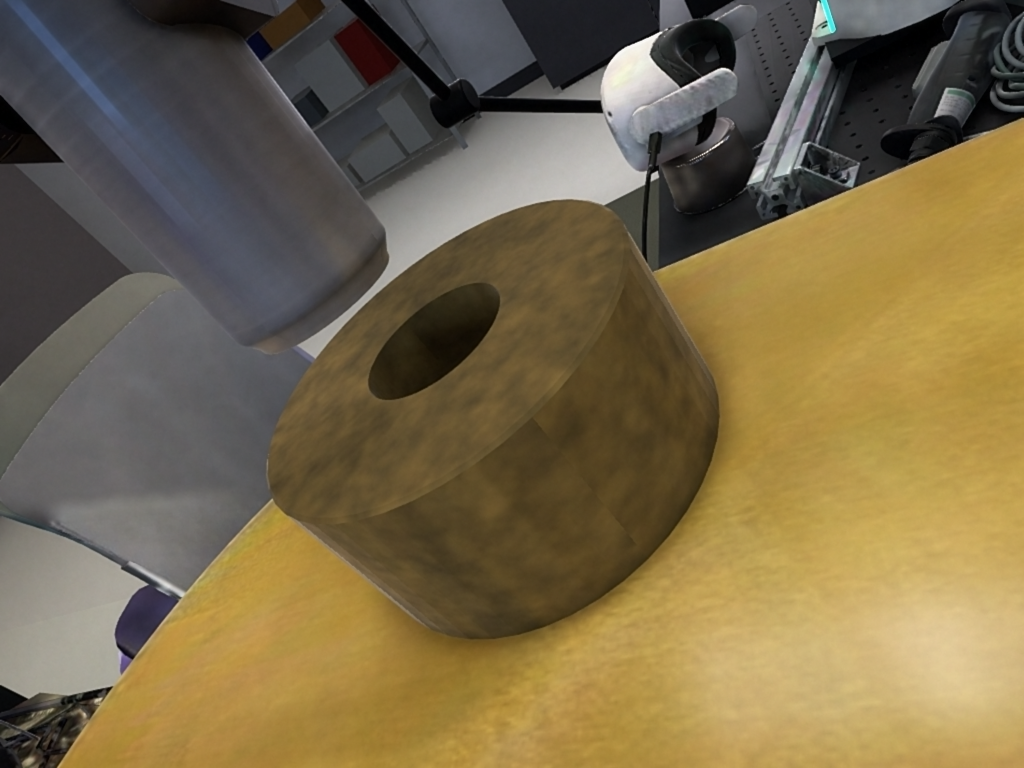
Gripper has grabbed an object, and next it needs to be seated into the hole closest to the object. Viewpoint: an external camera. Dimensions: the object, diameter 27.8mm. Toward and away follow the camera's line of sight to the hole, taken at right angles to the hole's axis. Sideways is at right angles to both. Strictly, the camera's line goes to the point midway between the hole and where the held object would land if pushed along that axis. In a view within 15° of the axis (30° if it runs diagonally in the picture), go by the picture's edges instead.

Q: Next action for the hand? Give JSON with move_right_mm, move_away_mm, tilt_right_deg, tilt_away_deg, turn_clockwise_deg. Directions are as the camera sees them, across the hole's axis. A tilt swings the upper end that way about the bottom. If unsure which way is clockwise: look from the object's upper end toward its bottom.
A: {"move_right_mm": 8.9, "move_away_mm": 8.1, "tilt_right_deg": -3, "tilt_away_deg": -4, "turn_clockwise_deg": 0}
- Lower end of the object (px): [326, 301]
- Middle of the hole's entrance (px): [432, 338]
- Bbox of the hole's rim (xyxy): [368, 282, 500, 400]
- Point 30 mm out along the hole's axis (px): [317, 204]
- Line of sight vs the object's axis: 77°
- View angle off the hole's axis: 66°
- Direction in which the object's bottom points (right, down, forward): [0.53, 0.72, 0.45]
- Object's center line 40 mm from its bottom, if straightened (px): [108, 67]
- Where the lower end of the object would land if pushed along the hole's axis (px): [406, 387]
